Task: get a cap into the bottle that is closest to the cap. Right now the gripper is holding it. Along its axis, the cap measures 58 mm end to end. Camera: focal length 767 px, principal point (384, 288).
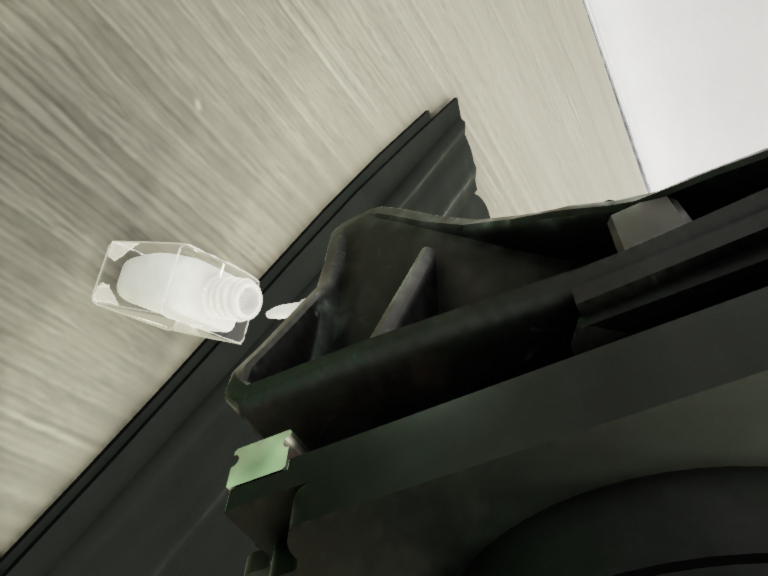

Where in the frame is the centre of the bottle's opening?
(249, 300)
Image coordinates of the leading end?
(268, 314)
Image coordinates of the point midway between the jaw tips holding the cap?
(433, 254)
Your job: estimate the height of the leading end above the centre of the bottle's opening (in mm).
4.3 mm
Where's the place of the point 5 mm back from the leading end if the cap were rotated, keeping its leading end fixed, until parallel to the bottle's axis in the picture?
(282, 316)
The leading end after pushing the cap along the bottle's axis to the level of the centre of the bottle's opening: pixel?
(256, 313)
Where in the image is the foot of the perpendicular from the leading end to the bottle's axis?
(261, 302)
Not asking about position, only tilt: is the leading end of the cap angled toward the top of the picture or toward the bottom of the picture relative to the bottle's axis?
down
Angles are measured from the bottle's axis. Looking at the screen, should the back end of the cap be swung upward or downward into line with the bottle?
downward
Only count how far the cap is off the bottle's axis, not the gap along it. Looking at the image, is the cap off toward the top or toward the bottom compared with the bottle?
It's off toward the bottom of the image.
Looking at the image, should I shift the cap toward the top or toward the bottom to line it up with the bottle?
Shift it toward the top of the image.
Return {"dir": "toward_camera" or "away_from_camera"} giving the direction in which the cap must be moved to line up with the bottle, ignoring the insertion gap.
{"dir": "toward_camera"}
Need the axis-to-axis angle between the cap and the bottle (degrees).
15 degrees
